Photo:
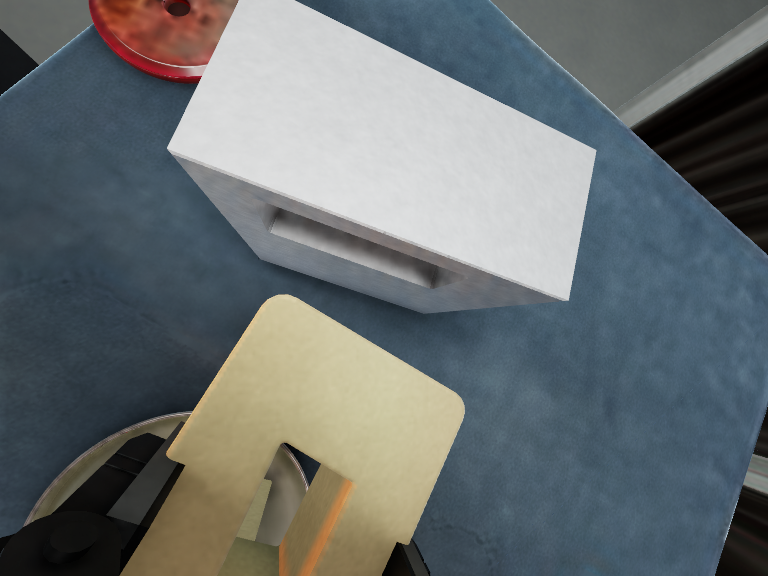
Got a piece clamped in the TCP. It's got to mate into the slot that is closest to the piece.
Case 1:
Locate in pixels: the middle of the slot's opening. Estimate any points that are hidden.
[359, 252]
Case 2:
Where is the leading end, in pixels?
[371, 343]
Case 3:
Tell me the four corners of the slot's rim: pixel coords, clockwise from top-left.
[249, 196], [470, 277], [431, 289], [267, 231]
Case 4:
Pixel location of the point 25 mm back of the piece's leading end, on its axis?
[329, 415]
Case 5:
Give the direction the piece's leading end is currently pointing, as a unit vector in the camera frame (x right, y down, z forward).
[0.50, -0.84, 0.22]
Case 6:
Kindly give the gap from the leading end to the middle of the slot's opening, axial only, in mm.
29.0
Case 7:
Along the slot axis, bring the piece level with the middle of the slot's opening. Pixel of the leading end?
[396, 259]
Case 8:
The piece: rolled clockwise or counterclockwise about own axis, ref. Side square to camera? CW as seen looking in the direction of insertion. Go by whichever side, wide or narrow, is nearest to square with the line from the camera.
clockwise
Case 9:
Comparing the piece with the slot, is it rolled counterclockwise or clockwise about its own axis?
clockwise
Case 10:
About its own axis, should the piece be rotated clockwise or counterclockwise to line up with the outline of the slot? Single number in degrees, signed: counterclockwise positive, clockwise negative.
+8
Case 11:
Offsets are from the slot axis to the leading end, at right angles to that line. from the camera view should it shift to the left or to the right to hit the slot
to the left
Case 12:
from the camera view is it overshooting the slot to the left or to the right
to the right
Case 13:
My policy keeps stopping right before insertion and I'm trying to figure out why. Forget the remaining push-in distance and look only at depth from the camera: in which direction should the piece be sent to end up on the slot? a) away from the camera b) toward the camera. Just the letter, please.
a
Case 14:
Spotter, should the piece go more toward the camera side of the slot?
No
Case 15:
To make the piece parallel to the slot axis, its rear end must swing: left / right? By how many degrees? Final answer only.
14° right
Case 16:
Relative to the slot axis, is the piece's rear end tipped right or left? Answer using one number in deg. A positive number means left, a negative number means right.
+14
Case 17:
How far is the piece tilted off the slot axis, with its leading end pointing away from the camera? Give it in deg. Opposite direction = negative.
+2
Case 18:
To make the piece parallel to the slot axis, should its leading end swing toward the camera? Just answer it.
yes
